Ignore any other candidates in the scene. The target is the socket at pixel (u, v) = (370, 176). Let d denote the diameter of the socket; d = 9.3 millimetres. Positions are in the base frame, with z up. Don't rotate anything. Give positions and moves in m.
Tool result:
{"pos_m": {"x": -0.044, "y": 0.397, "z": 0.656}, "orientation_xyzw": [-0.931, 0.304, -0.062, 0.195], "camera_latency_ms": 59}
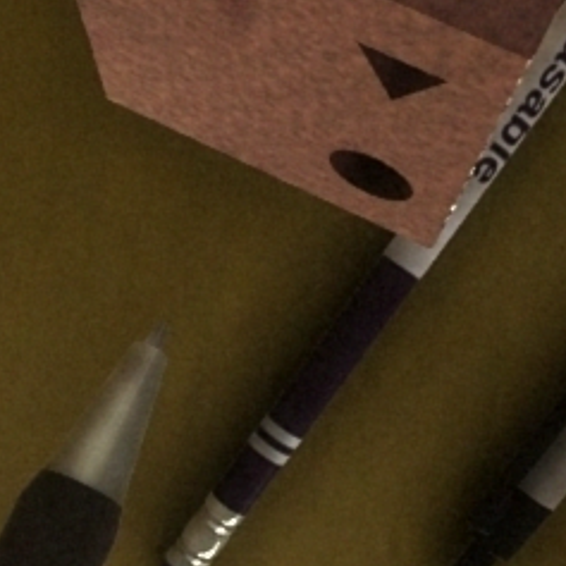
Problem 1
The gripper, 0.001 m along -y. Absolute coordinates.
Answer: {"x": -0.044, "y": 0.396, "z": 0.656}
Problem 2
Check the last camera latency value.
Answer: 59 ms
